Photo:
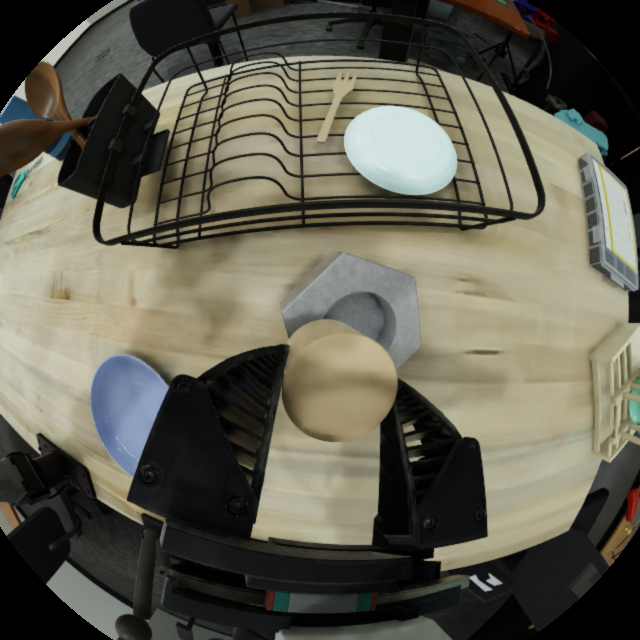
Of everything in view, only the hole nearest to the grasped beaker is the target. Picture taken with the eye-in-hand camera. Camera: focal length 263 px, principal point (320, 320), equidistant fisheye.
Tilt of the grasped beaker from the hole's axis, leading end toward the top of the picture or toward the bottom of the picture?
down
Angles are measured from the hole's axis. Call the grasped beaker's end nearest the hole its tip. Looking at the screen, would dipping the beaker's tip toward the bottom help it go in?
No
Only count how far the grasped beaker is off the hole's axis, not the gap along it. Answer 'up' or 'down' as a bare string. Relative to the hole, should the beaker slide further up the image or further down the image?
up
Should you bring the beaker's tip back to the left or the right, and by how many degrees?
The left, 3.0°
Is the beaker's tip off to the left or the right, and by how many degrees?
The right, 3.0°
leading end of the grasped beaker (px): (324, 361)
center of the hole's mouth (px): (359, 331)
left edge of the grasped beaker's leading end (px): (282, 363)
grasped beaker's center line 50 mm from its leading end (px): (339, 387)
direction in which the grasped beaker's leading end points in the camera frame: [-0.13, -0.11, 0.98]
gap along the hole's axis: 18.5 mm
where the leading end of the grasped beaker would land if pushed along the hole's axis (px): (319, 350)
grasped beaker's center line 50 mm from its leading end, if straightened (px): (344, 403)
